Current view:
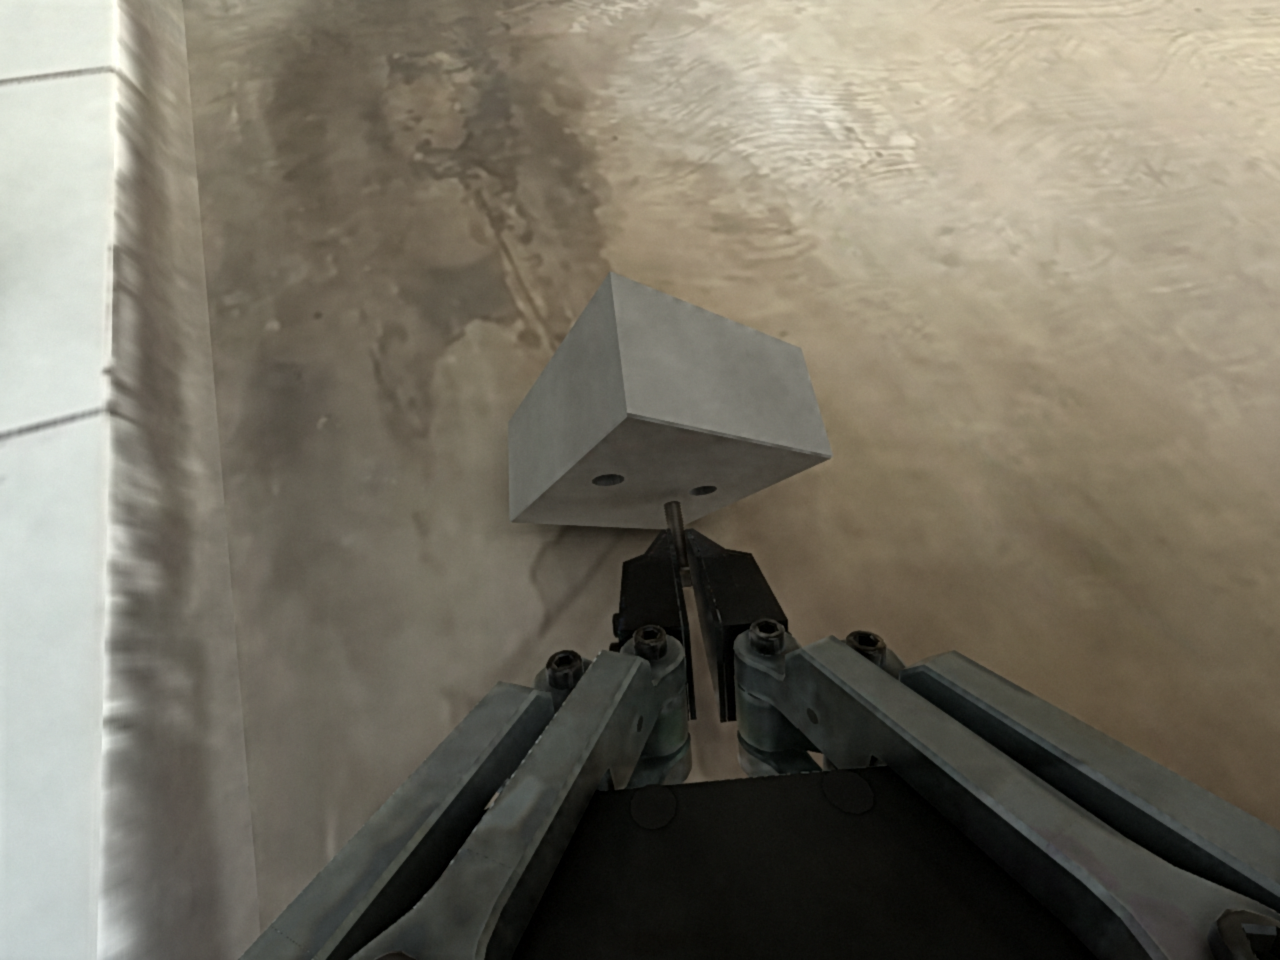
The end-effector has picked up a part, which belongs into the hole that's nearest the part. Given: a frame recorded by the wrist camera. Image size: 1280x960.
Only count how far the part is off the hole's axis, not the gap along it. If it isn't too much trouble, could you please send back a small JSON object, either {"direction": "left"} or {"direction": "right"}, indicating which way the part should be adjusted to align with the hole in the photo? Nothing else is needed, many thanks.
{"direction": "right"}
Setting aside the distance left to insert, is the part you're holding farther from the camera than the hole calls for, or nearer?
Nearer
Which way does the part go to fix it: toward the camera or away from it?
Away from the camera, 3 mm.
